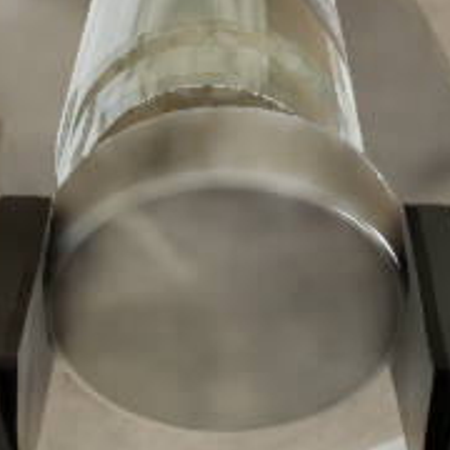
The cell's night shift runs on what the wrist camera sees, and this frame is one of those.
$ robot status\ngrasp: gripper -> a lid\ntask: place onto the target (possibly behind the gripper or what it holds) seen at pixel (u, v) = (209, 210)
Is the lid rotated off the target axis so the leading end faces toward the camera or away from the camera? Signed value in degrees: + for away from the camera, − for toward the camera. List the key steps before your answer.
If it were straight, the lid would be seen about 28° from end-on
It's seen about 43° from end-on
Its rear end leans 43 - 28 = 15° away from the camera, so its leading end points toward the camera
Final answer: -15
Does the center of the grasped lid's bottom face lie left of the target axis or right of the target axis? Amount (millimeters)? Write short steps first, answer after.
Leading end at [225, 244], target at [209, 210]
Gap along the axis ≈ 10.2 mm
Pushed straight on, it lands at [225, 208]
Its miss has a component of 16.7 px right
Scale that way ≈ 7.59 px/mm
Offset = 16.7 / 7.59 = 2.2 mm
Final answer: 2.2 mm right
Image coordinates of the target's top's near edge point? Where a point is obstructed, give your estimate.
[211, 72]
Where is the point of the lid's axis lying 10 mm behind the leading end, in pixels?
[225, 301]
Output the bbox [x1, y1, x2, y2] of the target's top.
[62, 74, 356, 337]
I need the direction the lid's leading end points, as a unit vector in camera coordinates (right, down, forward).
[-0.01, -0.65, 0.76]
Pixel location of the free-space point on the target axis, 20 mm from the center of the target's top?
[207, 286]
